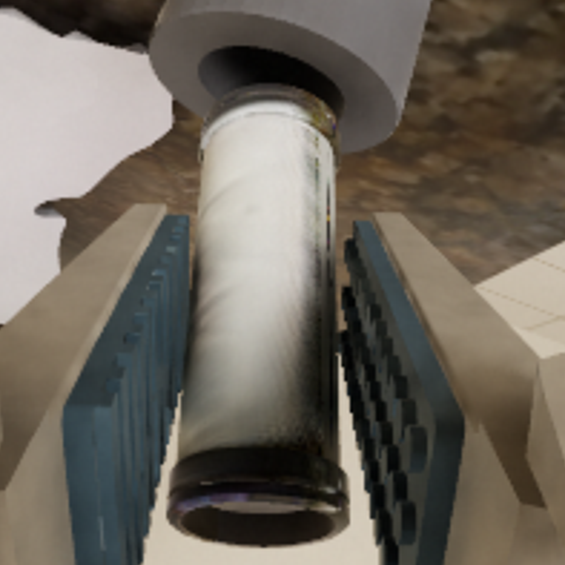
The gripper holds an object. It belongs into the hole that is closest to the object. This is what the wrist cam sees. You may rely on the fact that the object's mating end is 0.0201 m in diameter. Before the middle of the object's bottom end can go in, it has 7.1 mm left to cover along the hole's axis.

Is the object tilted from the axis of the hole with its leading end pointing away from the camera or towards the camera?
Away
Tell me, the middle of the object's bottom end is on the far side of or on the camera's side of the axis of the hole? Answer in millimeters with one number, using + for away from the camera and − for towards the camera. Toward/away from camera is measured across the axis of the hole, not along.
-0.8
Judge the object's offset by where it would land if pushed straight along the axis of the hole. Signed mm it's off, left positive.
-2.0 mm
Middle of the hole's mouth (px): [270, 90]
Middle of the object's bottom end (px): [270, 132]
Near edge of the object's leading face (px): [282, 82]
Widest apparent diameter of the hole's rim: 153 px
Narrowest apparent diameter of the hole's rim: 72 px
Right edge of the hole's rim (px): [343, 115]
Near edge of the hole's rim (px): [283, 52]
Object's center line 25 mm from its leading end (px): [266, 271]
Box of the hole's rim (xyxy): [198, 45, 345, 129]
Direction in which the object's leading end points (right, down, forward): [0.00, -0.86, 0.52]
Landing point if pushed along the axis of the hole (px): [284, 92]
